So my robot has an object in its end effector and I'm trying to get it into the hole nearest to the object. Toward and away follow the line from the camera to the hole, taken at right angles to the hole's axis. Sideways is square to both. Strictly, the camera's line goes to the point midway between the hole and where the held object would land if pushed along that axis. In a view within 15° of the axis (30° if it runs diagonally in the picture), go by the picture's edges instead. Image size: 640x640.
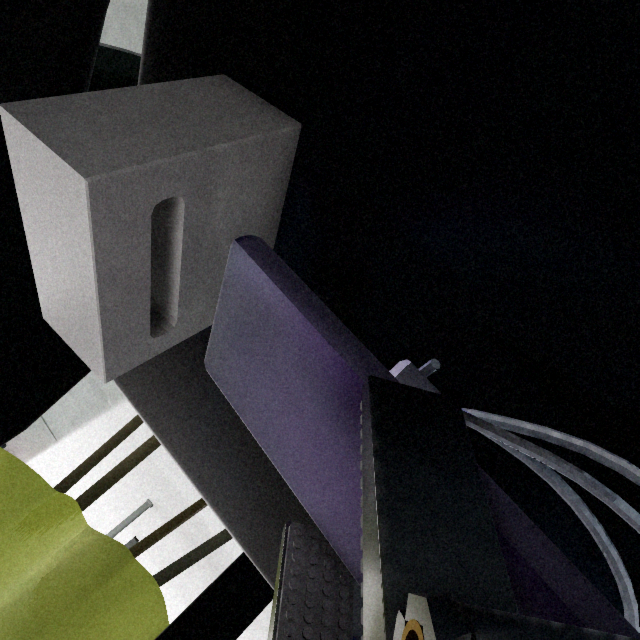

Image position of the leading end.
(226, 303)

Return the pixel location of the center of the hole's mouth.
(165, 274)

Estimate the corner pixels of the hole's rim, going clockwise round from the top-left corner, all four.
(151, 203), (185, 192), (176, 327), (150, 341)

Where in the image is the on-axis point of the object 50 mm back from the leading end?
(308, 404)

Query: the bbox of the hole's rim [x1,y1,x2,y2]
[150, 192, 185, 341]

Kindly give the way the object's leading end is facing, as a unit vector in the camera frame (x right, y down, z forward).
[-0.60, -0.65, 0.46]

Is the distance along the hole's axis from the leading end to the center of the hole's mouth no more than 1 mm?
No

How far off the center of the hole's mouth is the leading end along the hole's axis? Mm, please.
20.2 mm

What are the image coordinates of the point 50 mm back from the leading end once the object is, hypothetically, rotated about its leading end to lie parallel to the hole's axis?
(328, 392)

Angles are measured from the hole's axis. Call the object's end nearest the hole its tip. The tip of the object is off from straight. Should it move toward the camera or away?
toward

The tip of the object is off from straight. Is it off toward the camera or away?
away

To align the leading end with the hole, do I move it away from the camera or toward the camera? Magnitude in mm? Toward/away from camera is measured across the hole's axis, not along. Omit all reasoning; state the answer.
Toward, 9.4 mm

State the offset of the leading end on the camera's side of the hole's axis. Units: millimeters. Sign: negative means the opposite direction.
-9.4

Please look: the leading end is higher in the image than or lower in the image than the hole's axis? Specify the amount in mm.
Higher, 6.6 mm

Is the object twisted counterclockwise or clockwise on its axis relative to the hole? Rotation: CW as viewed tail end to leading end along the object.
Clockwise

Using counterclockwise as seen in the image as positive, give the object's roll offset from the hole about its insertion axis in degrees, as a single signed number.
-5

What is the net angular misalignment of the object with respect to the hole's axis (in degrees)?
11 deg
